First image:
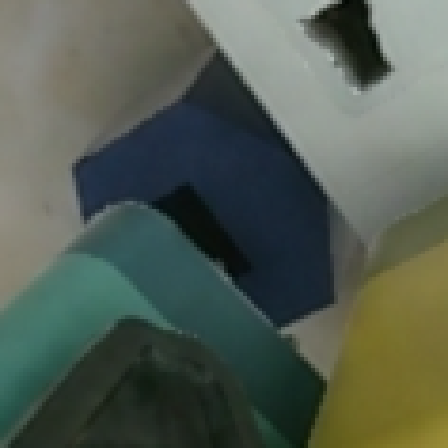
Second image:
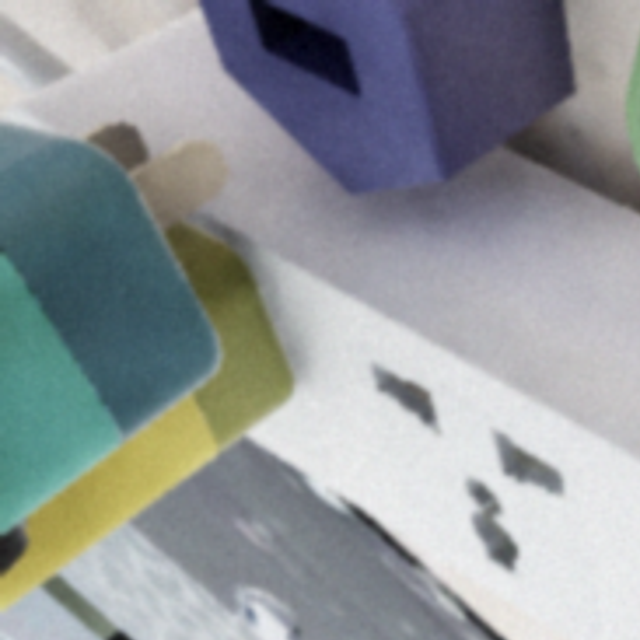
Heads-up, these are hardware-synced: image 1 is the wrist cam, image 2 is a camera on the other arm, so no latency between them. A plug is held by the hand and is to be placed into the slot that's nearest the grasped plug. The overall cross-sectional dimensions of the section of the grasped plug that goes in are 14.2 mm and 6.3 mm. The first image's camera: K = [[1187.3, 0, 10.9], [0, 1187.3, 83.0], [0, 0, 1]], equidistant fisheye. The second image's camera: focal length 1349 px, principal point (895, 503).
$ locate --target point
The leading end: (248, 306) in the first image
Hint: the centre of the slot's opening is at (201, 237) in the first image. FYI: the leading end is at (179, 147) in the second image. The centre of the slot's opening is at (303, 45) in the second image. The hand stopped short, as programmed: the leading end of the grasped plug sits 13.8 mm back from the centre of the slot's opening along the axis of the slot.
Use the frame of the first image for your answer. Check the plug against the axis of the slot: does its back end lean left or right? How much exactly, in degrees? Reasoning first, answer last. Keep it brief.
Leading end at (248, 306)
10 mm back along its center line: (219, 349)
If it were straight, that would be at (226, 354)
The difference has a component of 8.1 px left
At about 8.77 px/mm, that's 8.1 / 8.77 = 0.9 mm
Its back end leans asin(0.9 / 10) = 5° that way, so its leading end points right
Answer: 5° left
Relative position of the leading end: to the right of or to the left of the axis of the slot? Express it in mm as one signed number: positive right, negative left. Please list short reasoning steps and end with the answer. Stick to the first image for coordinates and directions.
Leading end at (248, 306), slot at (201, 237)
Gap along the axis ≈ 13.8 mm
Pushed straight in, it lands at (275, 249)
Its miss has a component of 71.2 px right
Scale that way ≈ 7.62 px/mm
Offset = 71.2 / 7.62 = 9.3 mm
Answer: 9.3
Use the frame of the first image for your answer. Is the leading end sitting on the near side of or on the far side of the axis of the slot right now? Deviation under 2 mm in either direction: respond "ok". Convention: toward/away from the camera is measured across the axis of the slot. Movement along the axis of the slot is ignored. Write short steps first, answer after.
The first image: leading end at (248, 306), slot at (201, 237)
The second image: leading end at (179, 147), slot at (303, 45)
Let g be the gap along the axis, d the offset away from the first image's camera, and s the offset to the right in the first image
s ≈ 9.3 mm
In the first image it looks 4.5 mm out along the axis: 0.56 g + 0.83 d - 0.04 s = 4.5
In the second image it looks 16.7 mm out along the axis: 0.88 g - 0.04 d + 0.47 s = 16.7
Solving: g = 13.9 mm, d = -3.5 mm
Answer: near side
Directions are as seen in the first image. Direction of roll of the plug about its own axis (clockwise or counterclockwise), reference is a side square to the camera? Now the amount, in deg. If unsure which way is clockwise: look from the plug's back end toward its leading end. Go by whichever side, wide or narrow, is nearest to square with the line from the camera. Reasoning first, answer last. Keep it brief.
Across its leading end, its midline runs from (207, 265) to (289, 348)
Square to the camera, that would run from (199, 274) to (297, 339)
So it's rolled about 14° clockwise
Answer: 14° clockwise
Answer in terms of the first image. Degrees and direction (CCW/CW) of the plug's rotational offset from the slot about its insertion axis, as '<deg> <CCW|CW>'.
12 CCW
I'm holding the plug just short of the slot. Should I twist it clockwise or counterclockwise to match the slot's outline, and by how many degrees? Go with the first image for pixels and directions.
Clockwise, 12 degrees.
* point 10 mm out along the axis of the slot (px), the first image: (179, 276)
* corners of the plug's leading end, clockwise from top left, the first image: (194, 277), (221, 253), (303, 336), (274, 358)
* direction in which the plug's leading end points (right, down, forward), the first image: [0.49, -0.33, 0.81]
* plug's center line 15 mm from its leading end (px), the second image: (59, 219)
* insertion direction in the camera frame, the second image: [0.54, -0.63, 0.56]
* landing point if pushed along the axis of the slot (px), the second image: (282, 87)
